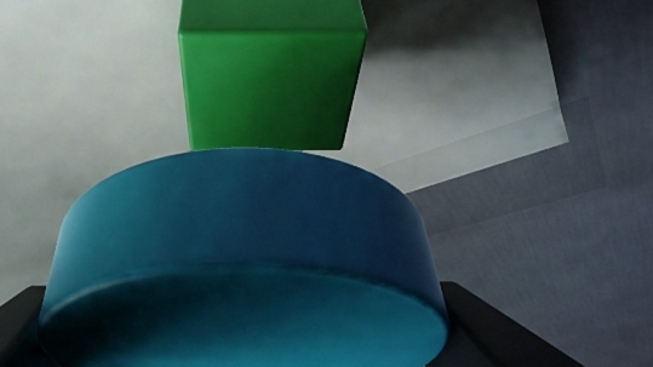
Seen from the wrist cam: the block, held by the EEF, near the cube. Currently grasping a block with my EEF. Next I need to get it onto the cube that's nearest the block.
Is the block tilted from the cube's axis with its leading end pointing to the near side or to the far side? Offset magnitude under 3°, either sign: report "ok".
ok
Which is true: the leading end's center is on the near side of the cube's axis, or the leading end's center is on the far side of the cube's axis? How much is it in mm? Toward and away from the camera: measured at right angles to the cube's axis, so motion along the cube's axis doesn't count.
11.2 mm to the far side
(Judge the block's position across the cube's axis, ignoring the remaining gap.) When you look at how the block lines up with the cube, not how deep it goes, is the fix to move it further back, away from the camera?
No
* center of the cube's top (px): (269, 99)
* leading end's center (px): (242, 251)
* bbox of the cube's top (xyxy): [174, 31, 372, 153]
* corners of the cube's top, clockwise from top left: (174, 31), (372, 31), (343, 153), (188, 153)
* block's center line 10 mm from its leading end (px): (243, 320)
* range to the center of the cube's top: 8.4 cm
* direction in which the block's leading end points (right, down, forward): [0.00, -0.75, 0.67]
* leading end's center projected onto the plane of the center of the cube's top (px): (242, 145)
